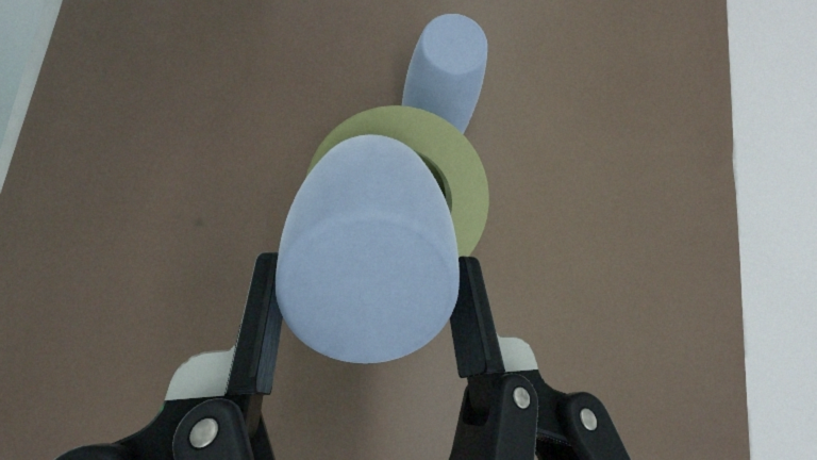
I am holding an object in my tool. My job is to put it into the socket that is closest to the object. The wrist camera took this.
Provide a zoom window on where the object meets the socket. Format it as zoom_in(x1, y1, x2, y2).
zoom_in(250, 50, 540, 340)
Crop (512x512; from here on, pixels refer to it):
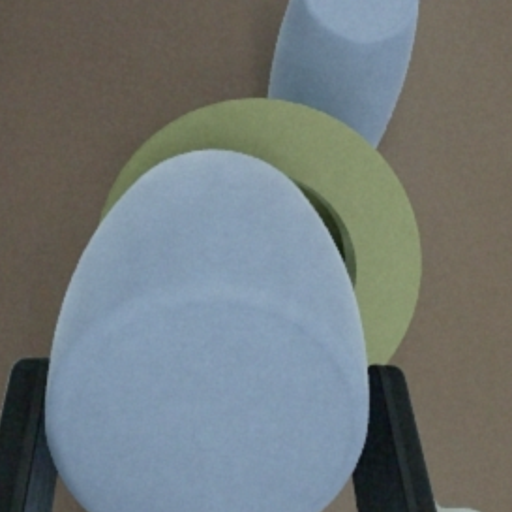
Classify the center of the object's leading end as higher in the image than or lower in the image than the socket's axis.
higher
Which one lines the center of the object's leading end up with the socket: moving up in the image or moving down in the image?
down
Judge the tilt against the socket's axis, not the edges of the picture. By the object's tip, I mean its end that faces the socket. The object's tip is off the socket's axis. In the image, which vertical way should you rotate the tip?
Down
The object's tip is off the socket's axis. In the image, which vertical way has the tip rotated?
Up
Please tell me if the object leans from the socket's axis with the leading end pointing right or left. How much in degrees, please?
left, 6.3°
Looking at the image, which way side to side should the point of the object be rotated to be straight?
Right
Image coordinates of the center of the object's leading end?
x=218, y=263
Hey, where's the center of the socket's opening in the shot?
x=258, y=274
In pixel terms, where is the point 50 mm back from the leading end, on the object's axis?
x=216, y=314
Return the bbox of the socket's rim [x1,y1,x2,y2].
[160, 172, 356, 367]
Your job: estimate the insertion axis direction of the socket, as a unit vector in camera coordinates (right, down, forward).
[0.00, -0.24, 0.97]
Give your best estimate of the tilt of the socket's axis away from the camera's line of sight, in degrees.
9.4°
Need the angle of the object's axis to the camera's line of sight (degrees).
15.7°
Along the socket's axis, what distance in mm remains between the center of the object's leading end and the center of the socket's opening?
Can't tell exactly from nearly end-on: about 9 to 29 mm. A side view would help.
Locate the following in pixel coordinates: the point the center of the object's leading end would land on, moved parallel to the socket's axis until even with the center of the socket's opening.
x=223, y=257
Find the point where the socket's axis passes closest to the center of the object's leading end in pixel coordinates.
x=256, y=282
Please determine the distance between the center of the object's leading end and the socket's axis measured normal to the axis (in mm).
15.3 mm
